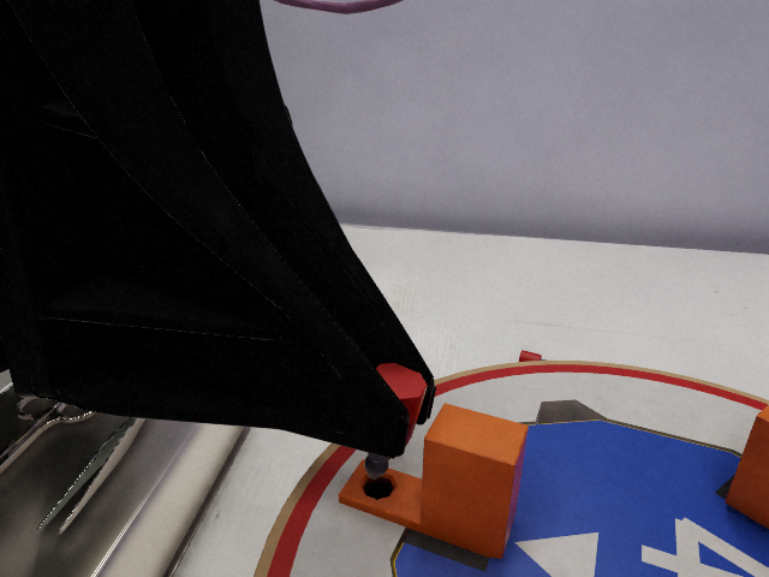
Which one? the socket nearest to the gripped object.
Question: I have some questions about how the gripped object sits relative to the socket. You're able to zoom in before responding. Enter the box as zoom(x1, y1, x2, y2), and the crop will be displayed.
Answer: zoom(320, 430, 450, 560)
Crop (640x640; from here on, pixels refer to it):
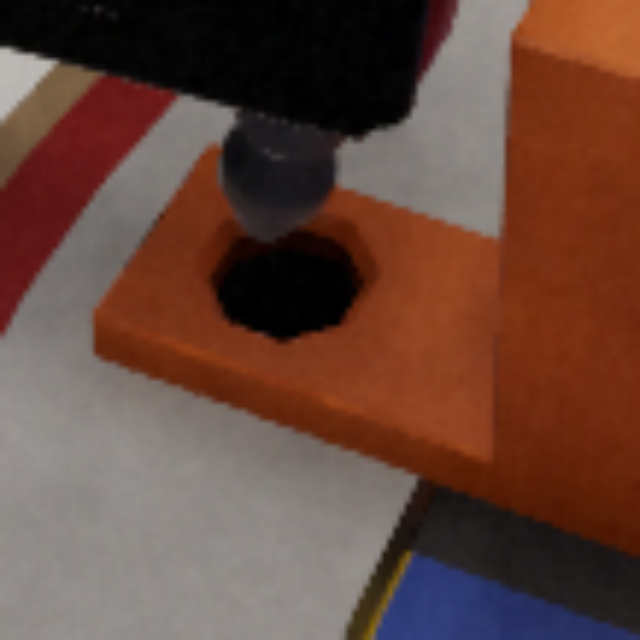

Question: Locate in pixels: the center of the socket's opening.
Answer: (286, 269)

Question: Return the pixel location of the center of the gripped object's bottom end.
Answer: (262, 224)

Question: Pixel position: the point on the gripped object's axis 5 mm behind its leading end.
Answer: (280, 156)

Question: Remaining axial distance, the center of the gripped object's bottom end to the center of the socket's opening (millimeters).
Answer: 5 mm

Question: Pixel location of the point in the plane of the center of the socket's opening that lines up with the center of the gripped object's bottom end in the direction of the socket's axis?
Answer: (262, 295)

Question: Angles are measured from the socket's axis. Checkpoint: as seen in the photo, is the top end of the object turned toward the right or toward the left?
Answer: right

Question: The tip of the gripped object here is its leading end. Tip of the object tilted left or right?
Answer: Left

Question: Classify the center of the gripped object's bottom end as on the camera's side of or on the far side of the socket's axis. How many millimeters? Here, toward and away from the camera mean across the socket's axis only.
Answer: Camera's side, 2 mm

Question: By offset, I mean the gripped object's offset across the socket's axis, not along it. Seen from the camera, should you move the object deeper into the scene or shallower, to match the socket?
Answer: Deeper

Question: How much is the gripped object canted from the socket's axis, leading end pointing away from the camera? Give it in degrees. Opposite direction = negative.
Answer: +5

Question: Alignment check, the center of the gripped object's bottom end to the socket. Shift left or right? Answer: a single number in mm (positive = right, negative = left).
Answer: +1
